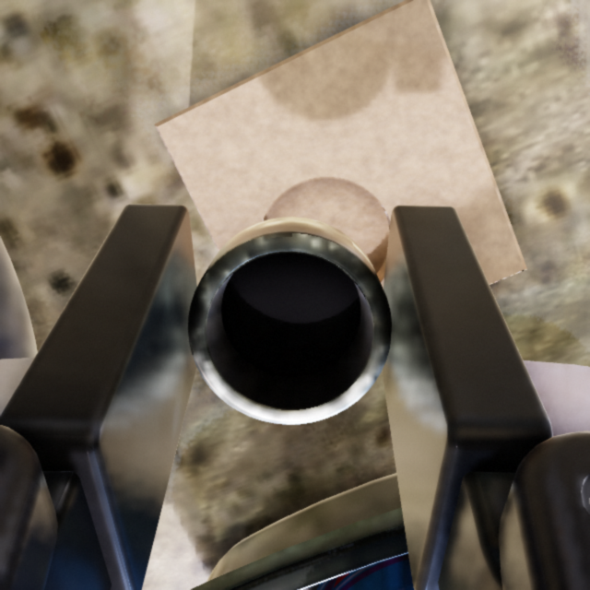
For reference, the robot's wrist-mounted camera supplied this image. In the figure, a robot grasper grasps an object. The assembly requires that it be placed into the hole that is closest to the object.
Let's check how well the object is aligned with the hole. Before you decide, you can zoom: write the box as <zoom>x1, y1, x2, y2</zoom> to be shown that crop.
<zoom>150, 90, 450, 390</zoom>
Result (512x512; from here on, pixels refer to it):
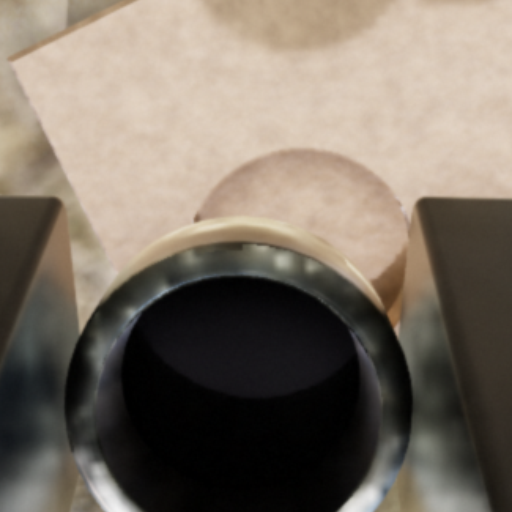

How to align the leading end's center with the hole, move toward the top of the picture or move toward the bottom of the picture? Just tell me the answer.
Up

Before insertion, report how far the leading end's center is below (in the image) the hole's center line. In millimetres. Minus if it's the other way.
1.2

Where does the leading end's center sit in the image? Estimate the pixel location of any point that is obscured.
(241, 367)

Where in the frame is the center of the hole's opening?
(300, 265)

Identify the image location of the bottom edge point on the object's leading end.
(241, 508)

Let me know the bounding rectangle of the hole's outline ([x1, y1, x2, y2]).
[184, 147, 416, 375]

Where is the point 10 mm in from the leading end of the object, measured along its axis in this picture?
(238, 412)

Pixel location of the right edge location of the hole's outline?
(416, 265)

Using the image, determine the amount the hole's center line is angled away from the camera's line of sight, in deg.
13°

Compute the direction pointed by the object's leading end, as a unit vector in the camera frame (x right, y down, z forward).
[0.01, -0.29, 0.96]

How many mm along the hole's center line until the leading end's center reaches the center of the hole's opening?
Unclear when looking along the axis: about 27 to 39 mm. A side view would help.

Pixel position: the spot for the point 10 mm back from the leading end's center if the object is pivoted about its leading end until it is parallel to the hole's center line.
(237, 412)

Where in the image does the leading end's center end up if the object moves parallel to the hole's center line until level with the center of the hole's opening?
(249, 275)
